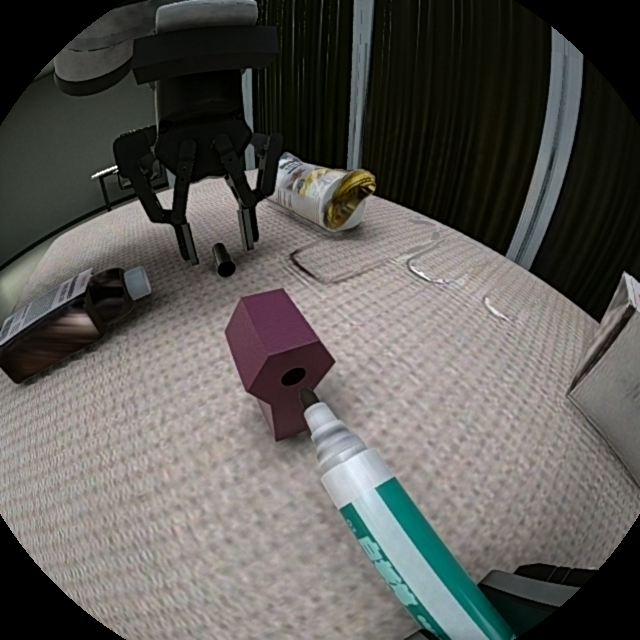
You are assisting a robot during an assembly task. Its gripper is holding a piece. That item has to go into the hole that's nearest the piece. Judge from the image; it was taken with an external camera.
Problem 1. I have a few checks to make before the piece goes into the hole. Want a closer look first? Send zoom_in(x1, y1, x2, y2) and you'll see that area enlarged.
zoom_in(230, 330, 360, 460)
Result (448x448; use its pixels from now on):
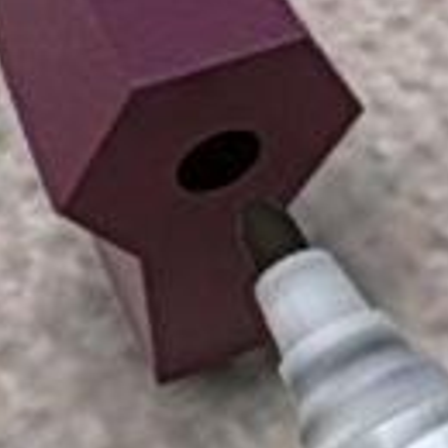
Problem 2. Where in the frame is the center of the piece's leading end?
(249, 199)
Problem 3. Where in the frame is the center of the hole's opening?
(219, 161)
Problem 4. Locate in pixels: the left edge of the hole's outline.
(178, 184)
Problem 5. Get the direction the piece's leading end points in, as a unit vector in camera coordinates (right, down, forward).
[-0.46, -0.60, 0.65]
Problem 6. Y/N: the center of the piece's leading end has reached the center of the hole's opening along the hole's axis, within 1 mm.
no
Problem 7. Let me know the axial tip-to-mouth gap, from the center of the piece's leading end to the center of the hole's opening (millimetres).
6.3
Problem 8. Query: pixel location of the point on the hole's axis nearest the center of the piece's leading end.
(249, 214)
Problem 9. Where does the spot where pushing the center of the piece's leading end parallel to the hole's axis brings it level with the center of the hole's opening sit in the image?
(219, 146)
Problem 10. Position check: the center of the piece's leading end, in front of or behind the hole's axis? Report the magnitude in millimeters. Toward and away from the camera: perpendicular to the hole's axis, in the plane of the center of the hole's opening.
2.4 mm in front
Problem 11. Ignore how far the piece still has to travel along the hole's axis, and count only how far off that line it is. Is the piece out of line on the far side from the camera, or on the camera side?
On the camera side, 2.4 mm.
